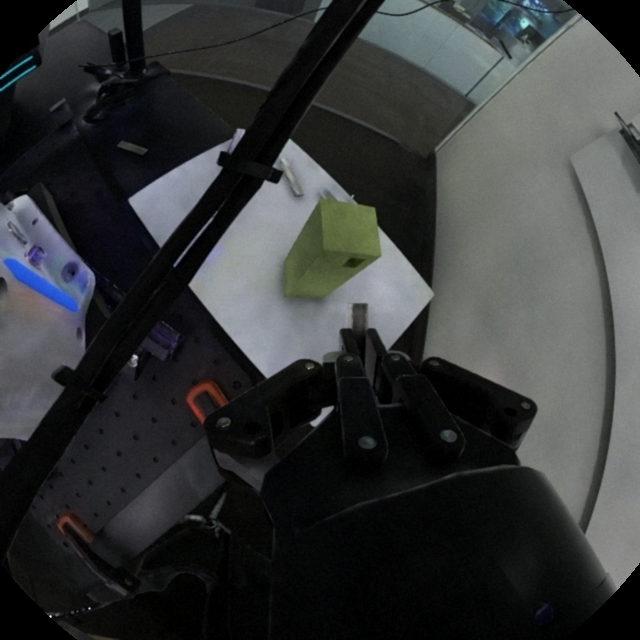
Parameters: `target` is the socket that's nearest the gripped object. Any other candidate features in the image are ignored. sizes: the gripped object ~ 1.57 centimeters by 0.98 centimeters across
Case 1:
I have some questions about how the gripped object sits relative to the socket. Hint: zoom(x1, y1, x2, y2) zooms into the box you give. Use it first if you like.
zoom(270, 240, 420, 390)
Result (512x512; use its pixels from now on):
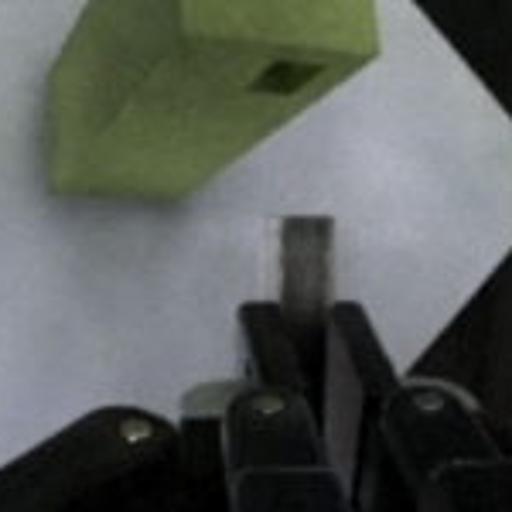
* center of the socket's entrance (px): [284, 78]
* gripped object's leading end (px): [295, 215]
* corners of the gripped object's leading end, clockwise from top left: [258, 216], [282, 213], [335, 214], [308, 217]
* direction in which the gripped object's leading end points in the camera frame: [0.01, -1.00, -0.02]
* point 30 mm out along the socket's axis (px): [297, 234]
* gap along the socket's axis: 26.5 mm
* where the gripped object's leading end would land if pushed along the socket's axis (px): [284, 78]
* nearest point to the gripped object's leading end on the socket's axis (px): [295, 215]

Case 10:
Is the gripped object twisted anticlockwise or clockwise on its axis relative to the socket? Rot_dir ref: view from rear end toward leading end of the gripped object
anticlockwise

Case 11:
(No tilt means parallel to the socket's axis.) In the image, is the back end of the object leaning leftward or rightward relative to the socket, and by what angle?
Leftward, 4.7°

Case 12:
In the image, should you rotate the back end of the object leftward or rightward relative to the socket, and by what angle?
Rightward, 4.7°

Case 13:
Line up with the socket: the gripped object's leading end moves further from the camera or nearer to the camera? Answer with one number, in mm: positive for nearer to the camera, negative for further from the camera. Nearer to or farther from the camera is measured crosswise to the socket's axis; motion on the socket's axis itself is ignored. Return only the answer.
0.1

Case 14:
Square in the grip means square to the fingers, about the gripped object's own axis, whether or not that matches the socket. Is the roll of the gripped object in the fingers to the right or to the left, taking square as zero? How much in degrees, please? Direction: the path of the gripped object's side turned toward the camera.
8.2 deg right

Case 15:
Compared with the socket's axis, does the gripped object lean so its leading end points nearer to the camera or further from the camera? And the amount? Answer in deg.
10.4 deg nearer

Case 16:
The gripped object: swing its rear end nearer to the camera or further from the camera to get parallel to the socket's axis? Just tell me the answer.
nearer
